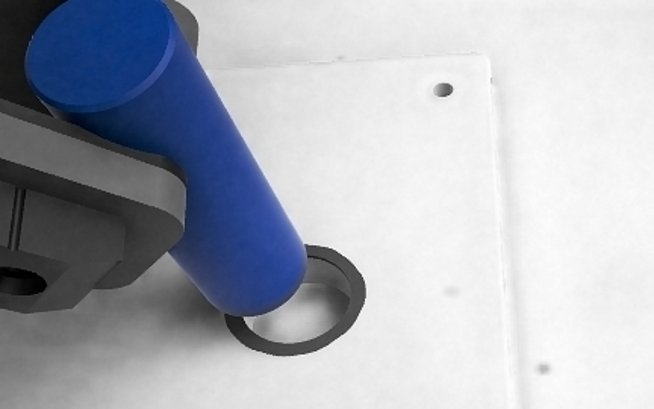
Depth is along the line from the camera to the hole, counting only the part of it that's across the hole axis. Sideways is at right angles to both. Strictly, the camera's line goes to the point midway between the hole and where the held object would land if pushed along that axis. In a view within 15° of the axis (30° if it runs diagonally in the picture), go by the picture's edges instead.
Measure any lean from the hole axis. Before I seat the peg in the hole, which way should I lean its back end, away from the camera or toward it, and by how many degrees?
Away from the camera, by 8 degrees.

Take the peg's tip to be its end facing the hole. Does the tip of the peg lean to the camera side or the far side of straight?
It leans to the far side, by 8°.

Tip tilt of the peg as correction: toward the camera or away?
As correction, the tip should be tilted 8° toward the camera.

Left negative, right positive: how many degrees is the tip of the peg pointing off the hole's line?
8°

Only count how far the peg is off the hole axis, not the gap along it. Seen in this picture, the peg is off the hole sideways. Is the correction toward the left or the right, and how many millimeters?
Toward the right, 4 mm
